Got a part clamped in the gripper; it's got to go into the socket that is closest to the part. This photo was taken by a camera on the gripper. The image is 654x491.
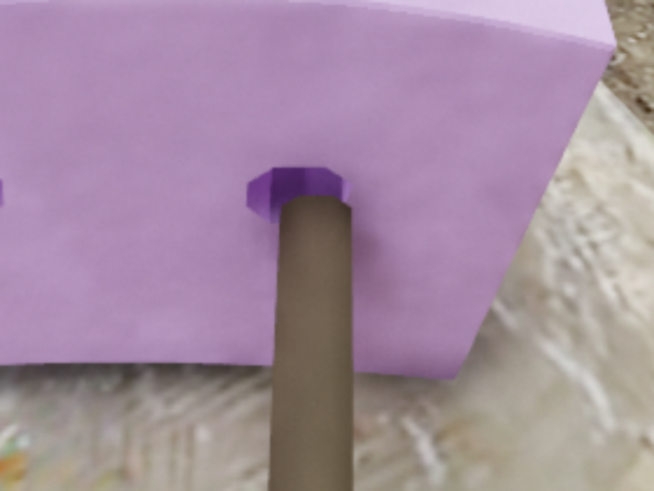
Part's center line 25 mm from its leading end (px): [313, 324]
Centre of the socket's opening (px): [298, 195]
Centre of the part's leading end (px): [315, 214]
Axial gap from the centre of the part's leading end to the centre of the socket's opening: 2.7 mm

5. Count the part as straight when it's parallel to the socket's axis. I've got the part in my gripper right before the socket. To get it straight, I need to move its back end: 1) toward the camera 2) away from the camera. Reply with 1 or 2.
2

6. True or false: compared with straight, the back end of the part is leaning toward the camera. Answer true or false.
true
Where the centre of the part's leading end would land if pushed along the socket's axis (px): [315, 203]

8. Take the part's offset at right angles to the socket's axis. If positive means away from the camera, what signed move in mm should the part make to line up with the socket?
-1.9 mm
